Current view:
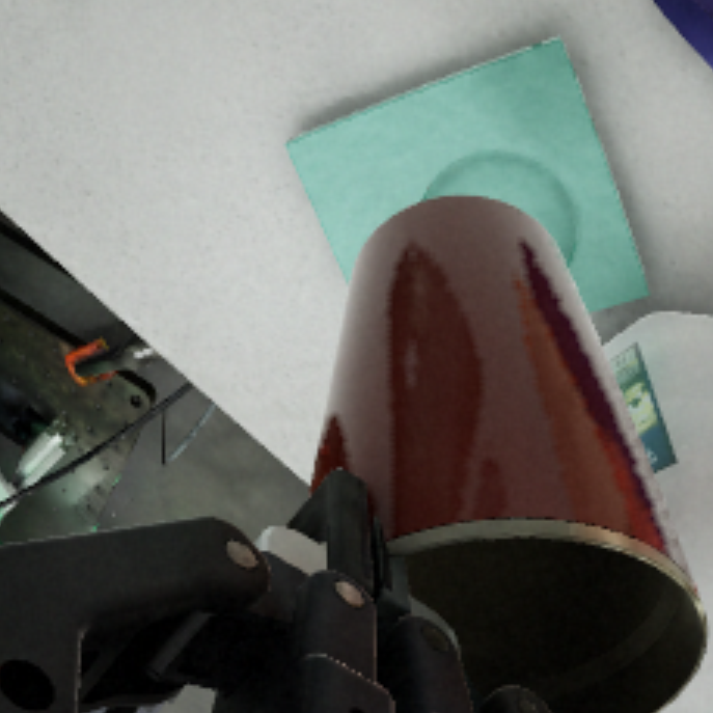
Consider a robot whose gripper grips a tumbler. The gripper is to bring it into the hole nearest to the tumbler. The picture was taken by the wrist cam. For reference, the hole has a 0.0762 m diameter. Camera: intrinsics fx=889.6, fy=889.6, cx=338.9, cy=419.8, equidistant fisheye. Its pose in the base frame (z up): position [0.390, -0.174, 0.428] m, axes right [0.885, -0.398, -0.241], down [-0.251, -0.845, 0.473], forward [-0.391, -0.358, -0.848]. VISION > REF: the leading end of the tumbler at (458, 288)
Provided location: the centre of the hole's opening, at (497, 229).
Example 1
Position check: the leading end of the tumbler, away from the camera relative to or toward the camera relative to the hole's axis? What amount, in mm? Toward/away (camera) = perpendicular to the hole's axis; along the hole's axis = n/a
20.4 mm toward
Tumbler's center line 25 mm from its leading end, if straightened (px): (448, 317)
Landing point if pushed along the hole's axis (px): (494, 185)
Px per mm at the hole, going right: 2.1
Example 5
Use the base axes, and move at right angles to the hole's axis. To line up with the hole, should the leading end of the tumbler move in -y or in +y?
-y
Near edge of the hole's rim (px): (520, 154)
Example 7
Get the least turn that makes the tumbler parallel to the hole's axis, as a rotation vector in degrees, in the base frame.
[-16, -5, 0]
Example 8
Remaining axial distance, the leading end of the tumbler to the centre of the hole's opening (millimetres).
Can't tell exactly from this far: roughly 133 to 177 mm. A closer look would settle it.
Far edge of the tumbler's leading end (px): (429, 370)
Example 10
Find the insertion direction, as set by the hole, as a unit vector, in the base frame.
[0.00, 0.00, -1.00]
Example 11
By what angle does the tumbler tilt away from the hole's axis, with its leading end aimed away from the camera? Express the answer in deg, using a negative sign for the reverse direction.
-10
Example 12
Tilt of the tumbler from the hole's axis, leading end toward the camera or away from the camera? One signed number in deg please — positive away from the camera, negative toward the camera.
-10
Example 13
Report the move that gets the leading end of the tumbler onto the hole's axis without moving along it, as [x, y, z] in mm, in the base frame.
[-6.6, -20.6, 0.0]
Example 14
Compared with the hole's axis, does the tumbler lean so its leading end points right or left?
Left
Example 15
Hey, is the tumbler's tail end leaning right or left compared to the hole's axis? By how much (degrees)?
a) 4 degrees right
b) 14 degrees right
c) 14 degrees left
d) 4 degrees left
b
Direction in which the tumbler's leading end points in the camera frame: [0.05, -0.66, 0.75]
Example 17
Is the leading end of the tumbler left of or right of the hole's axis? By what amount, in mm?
7.2 mm left
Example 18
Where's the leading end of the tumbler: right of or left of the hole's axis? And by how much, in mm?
7.2 mm left
